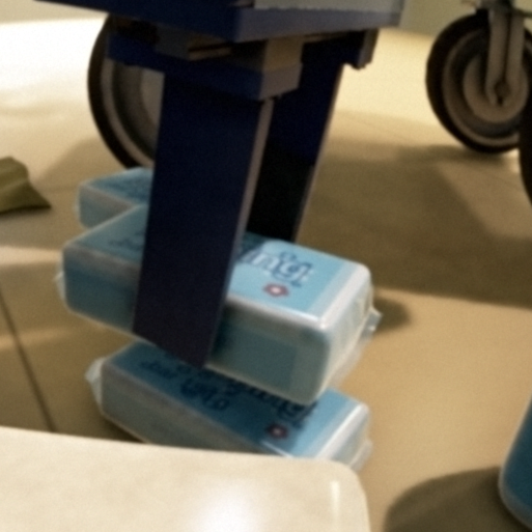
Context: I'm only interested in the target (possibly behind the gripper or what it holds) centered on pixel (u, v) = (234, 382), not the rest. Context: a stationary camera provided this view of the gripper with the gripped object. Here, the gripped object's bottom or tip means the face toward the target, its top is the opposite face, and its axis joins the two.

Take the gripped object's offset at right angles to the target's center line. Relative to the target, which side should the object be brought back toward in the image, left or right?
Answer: Right
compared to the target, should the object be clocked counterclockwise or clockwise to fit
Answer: clockwise
